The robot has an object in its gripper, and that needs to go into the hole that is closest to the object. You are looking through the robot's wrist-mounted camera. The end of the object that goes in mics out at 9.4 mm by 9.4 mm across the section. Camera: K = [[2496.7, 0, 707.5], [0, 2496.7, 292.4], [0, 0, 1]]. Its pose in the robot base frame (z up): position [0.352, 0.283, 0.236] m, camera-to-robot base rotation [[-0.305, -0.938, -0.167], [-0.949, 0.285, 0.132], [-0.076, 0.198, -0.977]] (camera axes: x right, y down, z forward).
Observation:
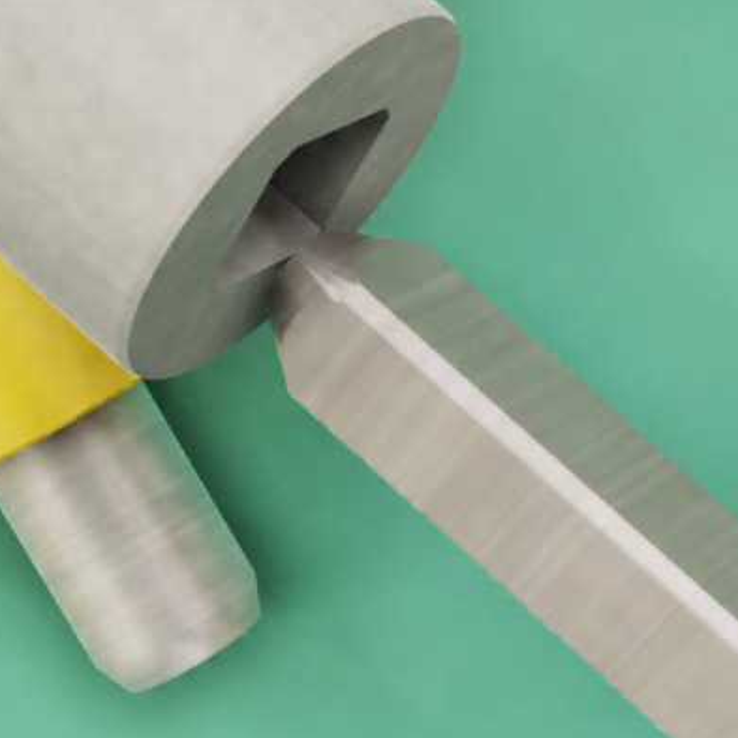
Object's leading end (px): [301, 267]
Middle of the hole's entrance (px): [300, 200]
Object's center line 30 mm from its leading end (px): [676, 603]
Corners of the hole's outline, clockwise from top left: [285, 152], [398, 102], [313, 244], [199, 301]
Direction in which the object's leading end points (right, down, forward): [-0.75, -0.65, 0.15]
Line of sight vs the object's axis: 74°
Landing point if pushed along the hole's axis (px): [295, 262]
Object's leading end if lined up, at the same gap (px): [306, 205]
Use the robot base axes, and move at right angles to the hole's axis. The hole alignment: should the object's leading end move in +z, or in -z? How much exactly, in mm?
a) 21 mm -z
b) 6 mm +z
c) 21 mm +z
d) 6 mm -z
b
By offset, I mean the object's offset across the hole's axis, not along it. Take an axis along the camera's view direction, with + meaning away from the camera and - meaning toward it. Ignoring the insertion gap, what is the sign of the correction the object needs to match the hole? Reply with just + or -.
-
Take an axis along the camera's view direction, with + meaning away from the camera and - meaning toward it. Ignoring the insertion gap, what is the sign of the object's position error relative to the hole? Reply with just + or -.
+
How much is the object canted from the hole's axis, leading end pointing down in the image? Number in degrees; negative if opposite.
0
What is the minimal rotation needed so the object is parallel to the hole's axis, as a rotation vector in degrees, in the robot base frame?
[0, 0, 0]
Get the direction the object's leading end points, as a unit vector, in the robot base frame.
[0.81, 0.54, -0.21]
